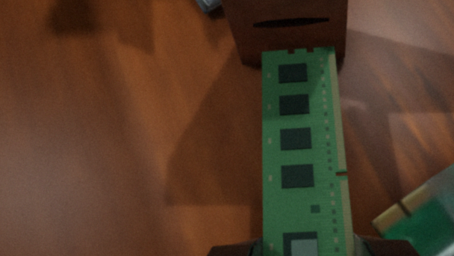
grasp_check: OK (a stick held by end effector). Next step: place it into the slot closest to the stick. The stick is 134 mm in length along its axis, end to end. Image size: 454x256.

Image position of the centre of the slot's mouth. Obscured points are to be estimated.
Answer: (290, 22)
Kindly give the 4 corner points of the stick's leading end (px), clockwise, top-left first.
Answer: (261, 50), (334, 46), (334, 47), (262, 52)
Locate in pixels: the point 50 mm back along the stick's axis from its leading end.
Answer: (302, 163)
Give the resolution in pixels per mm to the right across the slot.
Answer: 2.3
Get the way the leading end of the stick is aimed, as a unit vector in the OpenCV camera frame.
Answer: [-0.01, -0.87, 0.49]
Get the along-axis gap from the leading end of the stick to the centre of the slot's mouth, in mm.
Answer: 15.1 mm
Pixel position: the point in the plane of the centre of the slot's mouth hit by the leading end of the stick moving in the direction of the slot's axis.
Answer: (296, 19)
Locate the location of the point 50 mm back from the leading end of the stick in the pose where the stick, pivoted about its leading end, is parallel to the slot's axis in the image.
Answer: (303, 165)
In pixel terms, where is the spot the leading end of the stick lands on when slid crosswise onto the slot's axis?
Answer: (292, 52)
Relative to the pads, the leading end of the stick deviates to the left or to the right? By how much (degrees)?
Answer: Right, 1 deg
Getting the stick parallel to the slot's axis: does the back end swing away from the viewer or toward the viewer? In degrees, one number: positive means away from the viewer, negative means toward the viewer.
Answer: 3
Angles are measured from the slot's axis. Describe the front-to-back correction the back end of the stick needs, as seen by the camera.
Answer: Leaning away from the camera
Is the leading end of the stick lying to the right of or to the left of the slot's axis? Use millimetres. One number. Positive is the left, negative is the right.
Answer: -2.5
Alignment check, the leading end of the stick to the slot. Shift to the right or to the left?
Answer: Left
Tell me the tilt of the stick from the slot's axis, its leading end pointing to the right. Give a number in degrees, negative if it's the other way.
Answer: 0
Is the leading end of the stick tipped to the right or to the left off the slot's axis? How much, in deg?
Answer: 0 deg
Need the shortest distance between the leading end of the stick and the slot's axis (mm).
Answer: 3.3 mm
